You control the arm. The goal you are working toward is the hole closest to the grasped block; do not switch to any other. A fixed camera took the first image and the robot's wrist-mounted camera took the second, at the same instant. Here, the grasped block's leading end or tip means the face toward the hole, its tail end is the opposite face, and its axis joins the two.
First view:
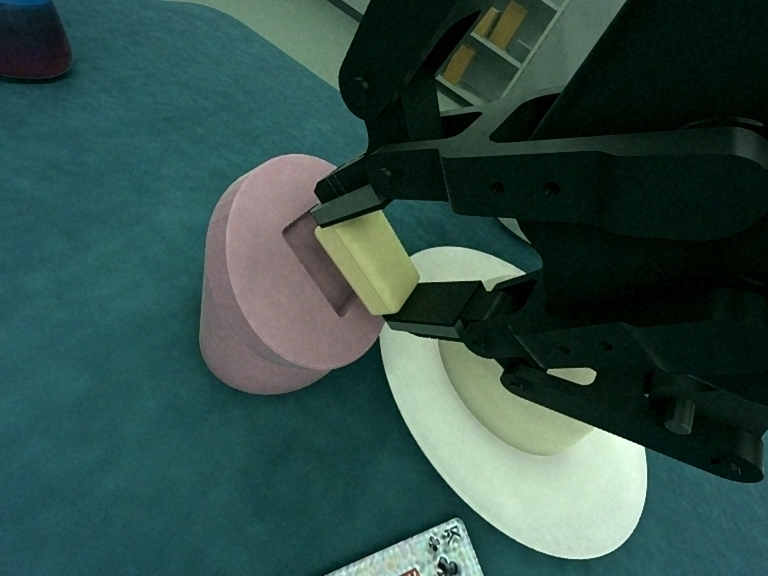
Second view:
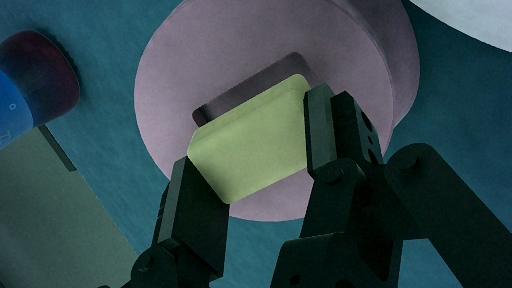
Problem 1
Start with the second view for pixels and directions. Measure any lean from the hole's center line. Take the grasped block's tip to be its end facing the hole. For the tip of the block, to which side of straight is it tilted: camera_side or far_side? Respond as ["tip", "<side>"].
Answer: ["tip", "camera_side"]
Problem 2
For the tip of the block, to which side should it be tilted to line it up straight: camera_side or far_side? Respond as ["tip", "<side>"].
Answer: ["tip", "far_side"]
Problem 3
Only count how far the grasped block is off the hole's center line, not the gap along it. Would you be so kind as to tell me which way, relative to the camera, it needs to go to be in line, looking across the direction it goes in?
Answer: Away from the camera
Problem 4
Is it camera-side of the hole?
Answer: Yes.
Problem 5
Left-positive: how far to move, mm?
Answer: 1.9 mm
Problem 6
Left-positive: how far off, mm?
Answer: -1.9 mm
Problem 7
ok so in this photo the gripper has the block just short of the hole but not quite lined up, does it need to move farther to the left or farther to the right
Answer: farther to the left
